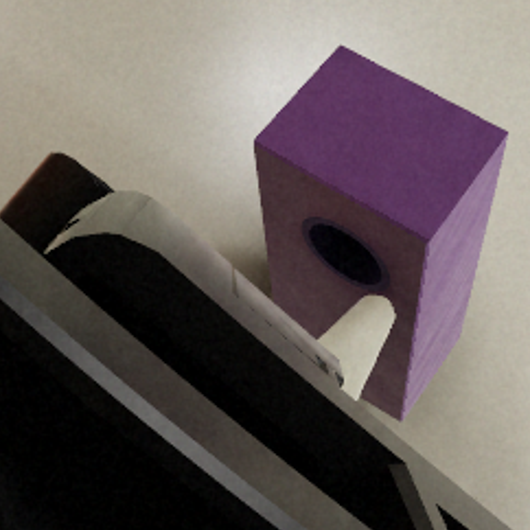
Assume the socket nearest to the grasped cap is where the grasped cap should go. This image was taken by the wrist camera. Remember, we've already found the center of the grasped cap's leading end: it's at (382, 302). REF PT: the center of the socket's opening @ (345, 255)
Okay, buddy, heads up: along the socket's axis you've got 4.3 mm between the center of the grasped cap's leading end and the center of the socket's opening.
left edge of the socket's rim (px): (310, 228)
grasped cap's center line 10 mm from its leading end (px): (355, 341)
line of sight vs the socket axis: 66°
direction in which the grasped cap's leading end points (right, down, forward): [0.45, -0.56, 0.69]
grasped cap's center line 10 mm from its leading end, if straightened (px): (349, 347)
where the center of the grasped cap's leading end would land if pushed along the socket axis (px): (396, 283)
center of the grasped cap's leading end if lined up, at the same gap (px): (330, 273)

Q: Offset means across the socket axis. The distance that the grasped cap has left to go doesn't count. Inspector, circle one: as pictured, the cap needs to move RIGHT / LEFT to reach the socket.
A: Left

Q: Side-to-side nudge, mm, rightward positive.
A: -10.0 mm

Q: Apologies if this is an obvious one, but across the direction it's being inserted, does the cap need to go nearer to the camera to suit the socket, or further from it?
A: further

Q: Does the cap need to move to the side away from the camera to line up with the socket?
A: Yes

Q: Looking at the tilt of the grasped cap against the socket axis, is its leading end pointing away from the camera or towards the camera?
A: away

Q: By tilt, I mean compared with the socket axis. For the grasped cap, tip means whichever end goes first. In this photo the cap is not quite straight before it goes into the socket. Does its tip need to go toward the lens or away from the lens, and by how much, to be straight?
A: Toward the lens, 16°
